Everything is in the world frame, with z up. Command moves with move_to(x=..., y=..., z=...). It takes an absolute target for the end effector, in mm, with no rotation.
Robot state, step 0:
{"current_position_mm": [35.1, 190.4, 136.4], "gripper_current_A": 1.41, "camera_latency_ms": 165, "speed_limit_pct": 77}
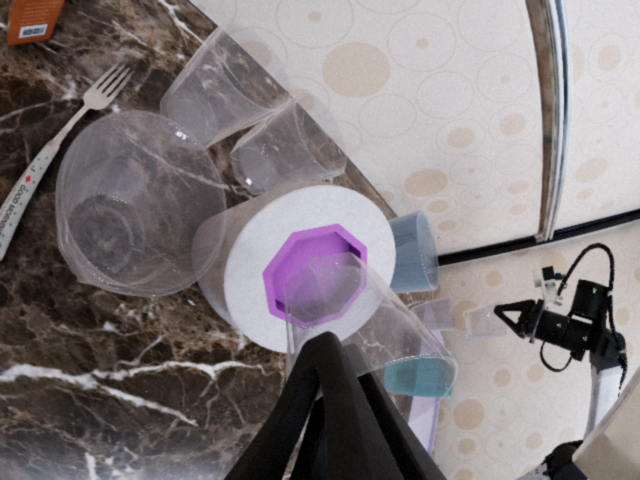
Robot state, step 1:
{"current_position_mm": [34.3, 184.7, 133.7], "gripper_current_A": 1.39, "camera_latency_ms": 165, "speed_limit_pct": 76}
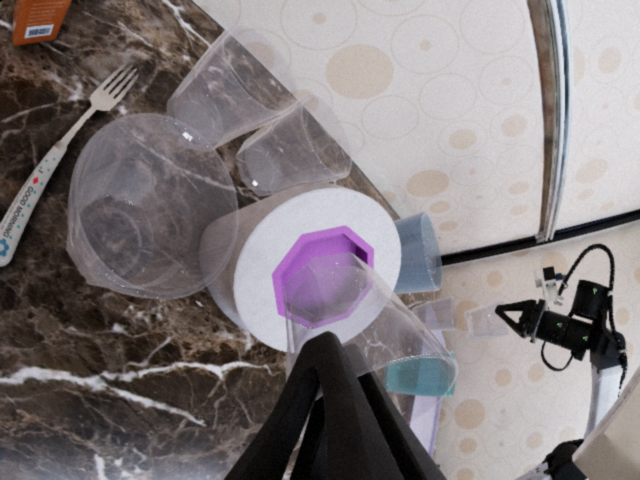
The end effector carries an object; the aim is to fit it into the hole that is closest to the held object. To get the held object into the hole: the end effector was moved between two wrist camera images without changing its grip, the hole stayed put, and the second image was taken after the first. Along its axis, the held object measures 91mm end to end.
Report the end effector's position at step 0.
[35.1, 190.4, 136.4]
